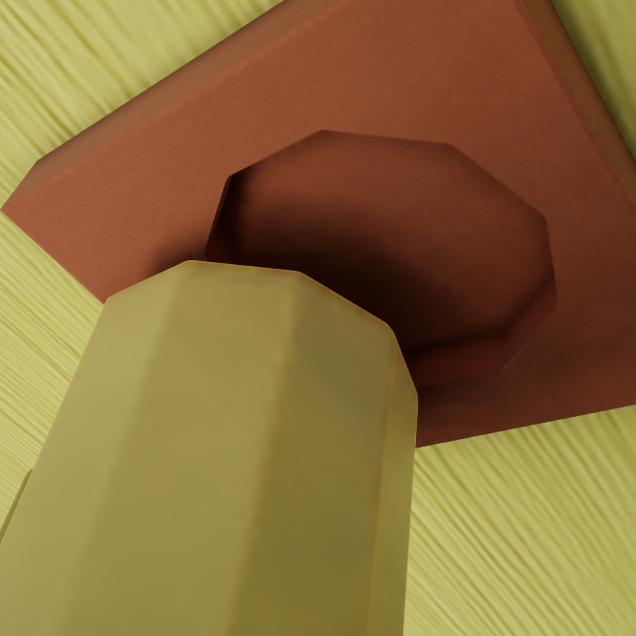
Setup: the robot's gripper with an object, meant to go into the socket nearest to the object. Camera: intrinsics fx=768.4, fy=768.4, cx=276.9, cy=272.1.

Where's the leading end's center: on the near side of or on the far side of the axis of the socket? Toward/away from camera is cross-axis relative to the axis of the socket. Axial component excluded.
Far side

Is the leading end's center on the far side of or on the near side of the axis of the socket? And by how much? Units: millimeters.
Far side, 28.9 mm

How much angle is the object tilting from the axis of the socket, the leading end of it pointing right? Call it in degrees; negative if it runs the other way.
-4

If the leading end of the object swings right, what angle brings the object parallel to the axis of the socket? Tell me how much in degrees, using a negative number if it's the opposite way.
4

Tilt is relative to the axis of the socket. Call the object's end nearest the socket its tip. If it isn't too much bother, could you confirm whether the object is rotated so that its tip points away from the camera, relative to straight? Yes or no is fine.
No
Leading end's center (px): (255, 365)
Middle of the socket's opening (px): (373, 277)
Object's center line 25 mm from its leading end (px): (233, 453)
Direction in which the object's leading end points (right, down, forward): [0.18, -0.72, 0.67]
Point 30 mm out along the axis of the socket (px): (352, 379)
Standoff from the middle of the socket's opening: 12.3 mm
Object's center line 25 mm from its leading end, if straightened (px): (227, 450)
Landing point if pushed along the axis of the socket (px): (266, 329)
